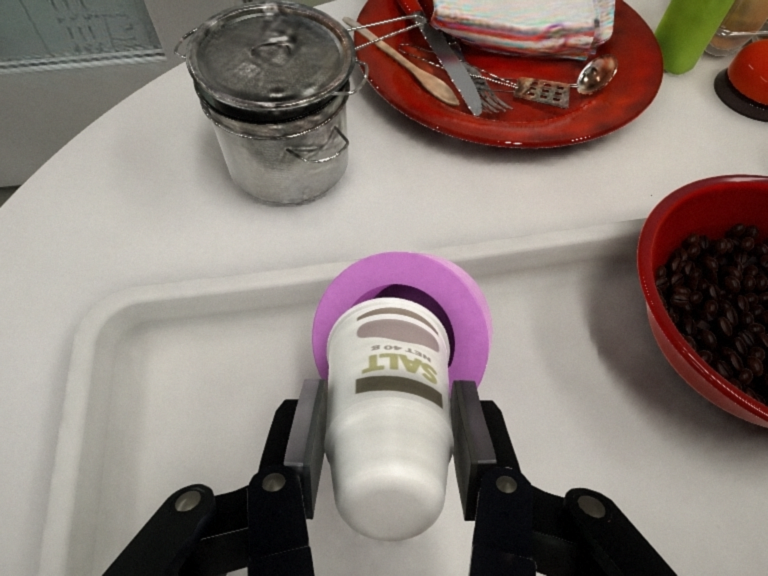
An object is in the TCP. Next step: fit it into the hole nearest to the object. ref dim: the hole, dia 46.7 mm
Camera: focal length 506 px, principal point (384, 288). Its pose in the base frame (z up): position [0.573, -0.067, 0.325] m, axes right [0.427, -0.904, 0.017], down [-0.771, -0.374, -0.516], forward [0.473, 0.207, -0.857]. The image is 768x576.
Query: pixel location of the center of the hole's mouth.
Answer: (396, 342)
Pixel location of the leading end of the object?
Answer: (388, 350)
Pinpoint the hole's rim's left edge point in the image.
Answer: (340, 340)
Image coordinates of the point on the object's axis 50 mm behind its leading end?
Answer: (389, 449)
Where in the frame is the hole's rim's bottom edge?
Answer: (396, 400)
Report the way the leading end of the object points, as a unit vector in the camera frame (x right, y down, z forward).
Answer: [0.00, -0.46, 0.89]
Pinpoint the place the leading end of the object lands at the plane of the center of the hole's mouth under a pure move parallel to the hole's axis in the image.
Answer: (395, 344)
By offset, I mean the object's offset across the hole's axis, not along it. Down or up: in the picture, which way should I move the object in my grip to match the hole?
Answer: up
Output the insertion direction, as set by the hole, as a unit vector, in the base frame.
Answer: [0.60, 0.00, -0.80]
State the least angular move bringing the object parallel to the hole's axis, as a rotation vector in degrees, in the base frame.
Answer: [-17, 18, -13]
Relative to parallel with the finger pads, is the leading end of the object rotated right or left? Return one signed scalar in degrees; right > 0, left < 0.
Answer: -0.2
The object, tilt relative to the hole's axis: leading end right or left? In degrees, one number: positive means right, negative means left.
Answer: -12.8
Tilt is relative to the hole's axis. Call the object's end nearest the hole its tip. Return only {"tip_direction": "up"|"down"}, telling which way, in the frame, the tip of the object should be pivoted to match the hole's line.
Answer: {"tip_direction": "down"}
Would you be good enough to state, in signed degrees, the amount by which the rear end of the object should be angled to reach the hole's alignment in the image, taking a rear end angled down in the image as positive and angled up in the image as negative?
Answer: -24.2°
